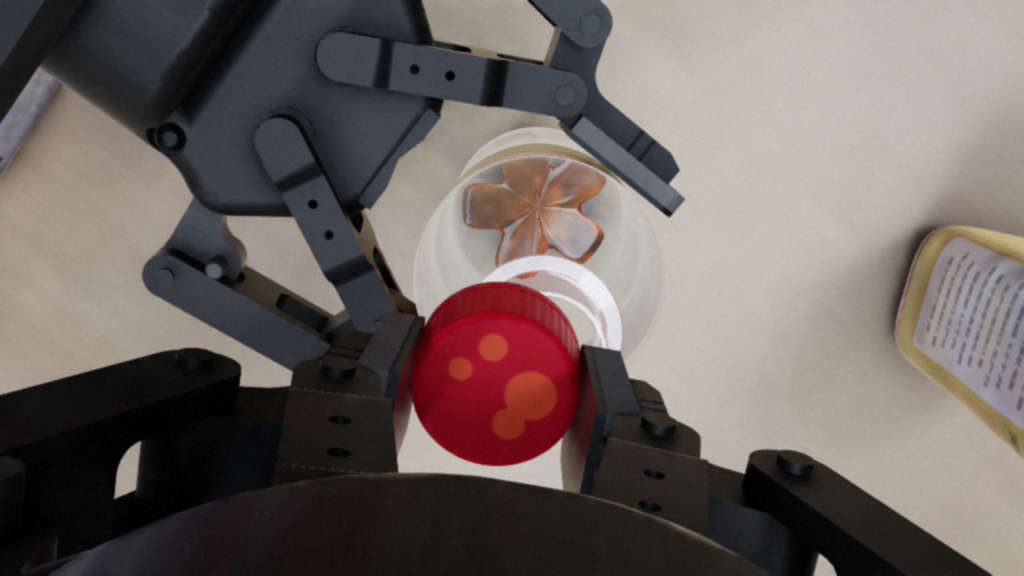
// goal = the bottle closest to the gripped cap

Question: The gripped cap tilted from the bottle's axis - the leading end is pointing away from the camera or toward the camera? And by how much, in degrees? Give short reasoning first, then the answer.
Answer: If it were straight, the gripped cap would be seen about 16° from end-on
It's seen about 23° from end-on
Its rear end leans 23 - 16 = 7° away from the camera, so its leading end points toward the camera
=> Toward, 7 degrees
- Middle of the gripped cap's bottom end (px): (499, 357)
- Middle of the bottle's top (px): (542, 355)
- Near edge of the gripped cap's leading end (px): (506, 281)
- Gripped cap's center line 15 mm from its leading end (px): (493, 391)
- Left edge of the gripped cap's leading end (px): (419, 348)
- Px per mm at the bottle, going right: 5.4
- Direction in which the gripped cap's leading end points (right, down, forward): [0.05, -0.32, 0.95]
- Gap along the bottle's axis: 5.3 mm
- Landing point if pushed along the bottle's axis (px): (500, 349)
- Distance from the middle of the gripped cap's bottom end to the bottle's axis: 7.8 mm
